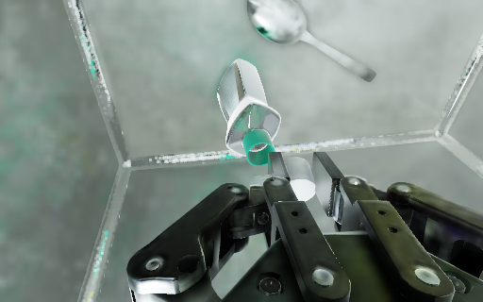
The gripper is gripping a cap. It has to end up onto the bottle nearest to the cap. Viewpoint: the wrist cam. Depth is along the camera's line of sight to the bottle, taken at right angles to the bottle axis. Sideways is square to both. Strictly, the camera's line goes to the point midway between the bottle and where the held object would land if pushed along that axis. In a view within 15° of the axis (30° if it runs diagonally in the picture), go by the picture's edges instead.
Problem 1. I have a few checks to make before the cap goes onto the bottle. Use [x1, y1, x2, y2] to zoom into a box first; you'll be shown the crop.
[220, 90, 340, 210]
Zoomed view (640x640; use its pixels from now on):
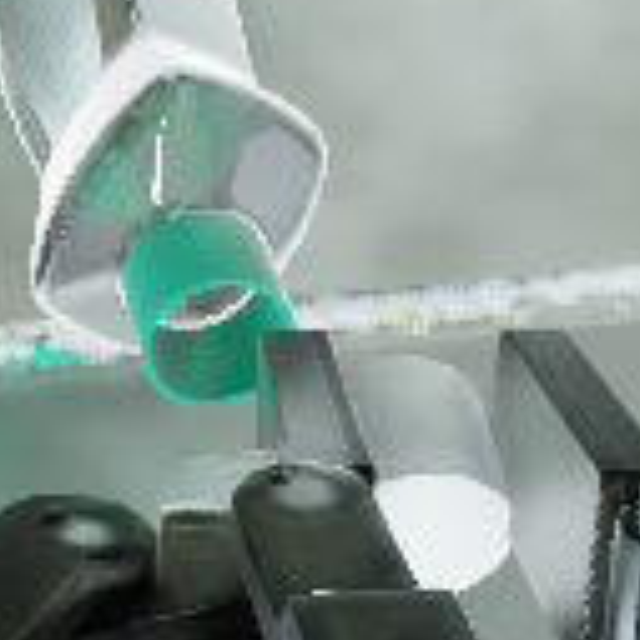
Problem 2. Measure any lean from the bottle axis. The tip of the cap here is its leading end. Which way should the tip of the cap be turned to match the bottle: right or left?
Left
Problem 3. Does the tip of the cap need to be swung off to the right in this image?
No.
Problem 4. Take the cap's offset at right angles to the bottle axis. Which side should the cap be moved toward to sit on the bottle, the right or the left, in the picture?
left
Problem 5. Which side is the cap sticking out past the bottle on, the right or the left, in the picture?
right
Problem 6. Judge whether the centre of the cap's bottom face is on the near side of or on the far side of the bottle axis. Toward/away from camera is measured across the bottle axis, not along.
far side
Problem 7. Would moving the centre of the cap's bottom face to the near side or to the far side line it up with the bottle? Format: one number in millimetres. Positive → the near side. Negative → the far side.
6.2
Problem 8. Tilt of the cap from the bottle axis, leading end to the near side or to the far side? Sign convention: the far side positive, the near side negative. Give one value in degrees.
-3.3
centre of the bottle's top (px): [219, 344]
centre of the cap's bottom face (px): [382, 425]
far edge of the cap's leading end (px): [404, 484]
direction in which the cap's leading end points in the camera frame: [-0.06, -0.68, 0.73]
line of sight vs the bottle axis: 39.9°
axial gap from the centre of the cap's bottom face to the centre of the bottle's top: 17.6 mm
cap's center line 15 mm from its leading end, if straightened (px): [422, 513]
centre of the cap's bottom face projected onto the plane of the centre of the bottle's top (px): [342, 336]
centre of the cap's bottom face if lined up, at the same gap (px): [250, 435]
